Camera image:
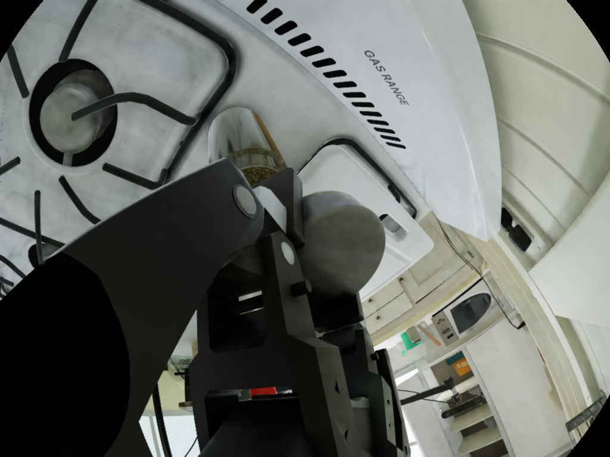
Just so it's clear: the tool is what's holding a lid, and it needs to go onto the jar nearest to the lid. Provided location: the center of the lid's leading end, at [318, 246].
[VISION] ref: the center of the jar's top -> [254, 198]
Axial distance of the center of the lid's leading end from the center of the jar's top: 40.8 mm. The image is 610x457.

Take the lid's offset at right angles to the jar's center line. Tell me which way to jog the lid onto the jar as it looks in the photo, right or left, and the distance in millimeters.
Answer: Left, 18.4 millimeters
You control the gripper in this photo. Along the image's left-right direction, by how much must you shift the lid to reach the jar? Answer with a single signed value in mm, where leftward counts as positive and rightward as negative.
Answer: +18.4 mm
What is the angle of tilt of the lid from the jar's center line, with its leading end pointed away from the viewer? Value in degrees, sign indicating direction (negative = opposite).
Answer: 14.8
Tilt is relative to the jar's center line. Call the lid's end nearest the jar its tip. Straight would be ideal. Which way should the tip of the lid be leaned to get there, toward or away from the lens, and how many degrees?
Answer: Toward the lens, 14.8°
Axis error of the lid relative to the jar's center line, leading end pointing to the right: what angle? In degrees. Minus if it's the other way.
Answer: -7.9
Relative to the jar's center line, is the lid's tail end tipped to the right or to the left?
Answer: Right
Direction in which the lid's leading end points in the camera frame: [-0.40, -0.46, 0.79]
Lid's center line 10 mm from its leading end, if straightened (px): [328, 266]
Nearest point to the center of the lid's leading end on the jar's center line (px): [274, 264]
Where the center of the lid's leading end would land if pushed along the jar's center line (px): [288, 185]
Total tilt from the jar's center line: 16.8°
